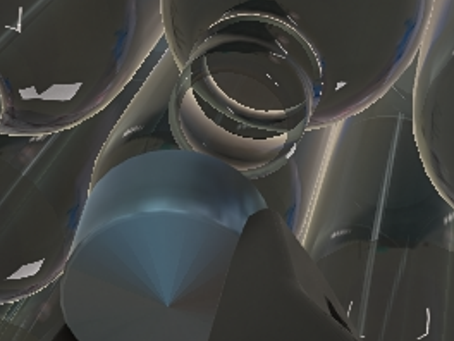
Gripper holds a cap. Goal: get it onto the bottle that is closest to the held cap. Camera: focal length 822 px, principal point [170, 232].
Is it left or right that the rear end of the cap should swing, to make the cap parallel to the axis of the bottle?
left
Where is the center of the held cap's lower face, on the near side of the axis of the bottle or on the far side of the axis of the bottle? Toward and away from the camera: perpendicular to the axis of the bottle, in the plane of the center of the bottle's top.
near side
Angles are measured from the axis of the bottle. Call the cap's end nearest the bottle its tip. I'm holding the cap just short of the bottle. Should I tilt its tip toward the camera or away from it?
Toward the camera.
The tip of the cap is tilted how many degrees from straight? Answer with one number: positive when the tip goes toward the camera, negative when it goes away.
-12°
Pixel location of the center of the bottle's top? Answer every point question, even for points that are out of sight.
[232, 123]
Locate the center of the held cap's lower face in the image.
[176, 237]
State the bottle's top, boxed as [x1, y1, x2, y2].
[168, 60, 300, 180]
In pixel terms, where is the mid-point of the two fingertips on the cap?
[191, 290]
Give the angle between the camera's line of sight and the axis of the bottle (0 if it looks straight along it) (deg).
34 degrees
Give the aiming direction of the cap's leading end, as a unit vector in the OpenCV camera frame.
[0.07, -0.51, 0.85]
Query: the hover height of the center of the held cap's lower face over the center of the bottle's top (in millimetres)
36 mm
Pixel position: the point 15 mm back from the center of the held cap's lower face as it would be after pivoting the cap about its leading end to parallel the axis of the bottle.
[142, 306]
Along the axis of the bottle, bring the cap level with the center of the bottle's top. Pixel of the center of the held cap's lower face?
[235, 112]
